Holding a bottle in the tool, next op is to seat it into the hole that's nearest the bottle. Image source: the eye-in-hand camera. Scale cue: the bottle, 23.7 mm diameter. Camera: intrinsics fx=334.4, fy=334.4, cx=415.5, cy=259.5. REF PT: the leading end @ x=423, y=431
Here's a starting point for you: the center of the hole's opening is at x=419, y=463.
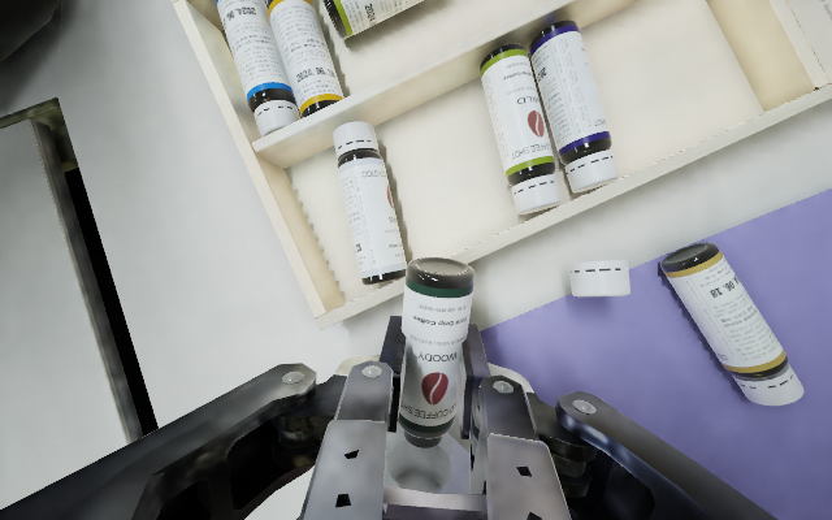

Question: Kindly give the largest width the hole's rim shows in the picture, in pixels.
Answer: 65

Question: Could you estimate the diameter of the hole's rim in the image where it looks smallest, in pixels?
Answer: 53

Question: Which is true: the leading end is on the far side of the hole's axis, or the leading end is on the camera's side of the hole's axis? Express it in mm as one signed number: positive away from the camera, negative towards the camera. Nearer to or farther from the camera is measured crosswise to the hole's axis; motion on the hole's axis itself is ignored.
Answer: 6.4

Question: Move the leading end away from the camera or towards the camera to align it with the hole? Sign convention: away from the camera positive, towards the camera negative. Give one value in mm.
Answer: -6.4

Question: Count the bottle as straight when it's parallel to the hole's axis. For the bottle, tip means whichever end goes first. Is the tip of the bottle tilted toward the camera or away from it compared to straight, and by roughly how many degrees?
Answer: Away from the camera, 2.0°

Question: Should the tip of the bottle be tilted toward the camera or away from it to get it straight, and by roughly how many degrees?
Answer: Toward the camera, 2.0°

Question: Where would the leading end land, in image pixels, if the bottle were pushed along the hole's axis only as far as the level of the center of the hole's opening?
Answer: x=421, y=450

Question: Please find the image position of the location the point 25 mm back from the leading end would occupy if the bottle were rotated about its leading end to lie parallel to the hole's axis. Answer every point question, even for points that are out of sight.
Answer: x=429, y=377

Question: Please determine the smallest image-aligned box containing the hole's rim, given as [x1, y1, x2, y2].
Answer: [387, 438, 451, 492]

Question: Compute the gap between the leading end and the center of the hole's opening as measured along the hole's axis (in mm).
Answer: 9.1

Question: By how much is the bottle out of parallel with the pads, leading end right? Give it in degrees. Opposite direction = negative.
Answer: -0.8

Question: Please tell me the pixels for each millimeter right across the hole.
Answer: 2.6

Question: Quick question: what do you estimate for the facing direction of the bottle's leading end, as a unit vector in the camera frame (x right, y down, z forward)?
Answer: [-0.08, 0.95, 0.29]

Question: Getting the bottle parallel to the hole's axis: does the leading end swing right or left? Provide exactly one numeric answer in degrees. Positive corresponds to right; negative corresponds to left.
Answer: -0.2
